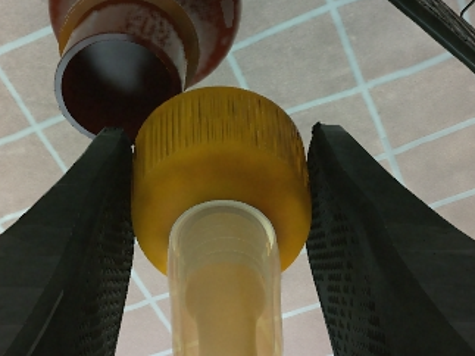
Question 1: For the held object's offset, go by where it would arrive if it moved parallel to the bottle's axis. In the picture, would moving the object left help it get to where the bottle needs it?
Yes
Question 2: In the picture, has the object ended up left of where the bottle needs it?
No
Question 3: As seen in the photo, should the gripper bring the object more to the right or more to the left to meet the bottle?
It should bring it more to the left.
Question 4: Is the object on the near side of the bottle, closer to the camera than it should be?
No
